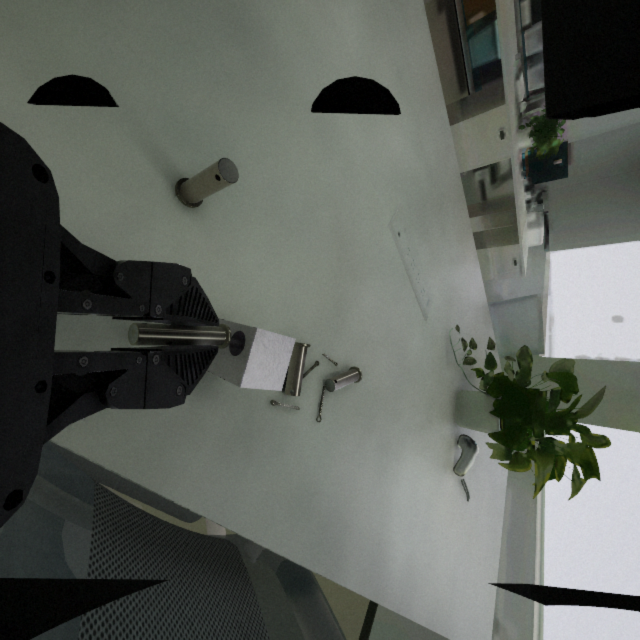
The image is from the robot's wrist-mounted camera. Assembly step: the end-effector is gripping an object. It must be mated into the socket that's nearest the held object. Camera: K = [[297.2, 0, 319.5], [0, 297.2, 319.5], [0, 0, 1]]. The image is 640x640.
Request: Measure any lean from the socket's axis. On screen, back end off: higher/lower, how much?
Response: Lower, 9.5°
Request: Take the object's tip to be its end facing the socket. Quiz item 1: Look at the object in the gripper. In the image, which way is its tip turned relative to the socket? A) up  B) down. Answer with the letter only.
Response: A
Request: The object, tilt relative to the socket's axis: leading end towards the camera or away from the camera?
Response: away
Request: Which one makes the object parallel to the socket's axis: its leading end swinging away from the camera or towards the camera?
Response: towards
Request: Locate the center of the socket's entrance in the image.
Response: (237, 343)
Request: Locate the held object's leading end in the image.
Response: (223, 336)
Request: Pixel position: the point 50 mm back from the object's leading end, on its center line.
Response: (156, 334)
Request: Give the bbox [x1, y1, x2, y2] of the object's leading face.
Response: [215, 323, 231, 348]
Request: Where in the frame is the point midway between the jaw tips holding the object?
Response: (198, 335)
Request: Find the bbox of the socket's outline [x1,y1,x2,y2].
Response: [229, 330, 245, 356]
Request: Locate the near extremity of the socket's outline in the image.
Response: (244, 345)
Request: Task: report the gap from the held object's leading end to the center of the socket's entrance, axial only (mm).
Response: 10 mm
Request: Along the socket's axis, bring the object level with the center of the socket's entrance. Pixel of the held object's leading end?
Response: (235, 338)
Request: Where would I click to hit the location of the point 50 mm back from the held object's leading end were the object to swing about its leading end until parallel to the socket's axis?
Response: (155, 320)
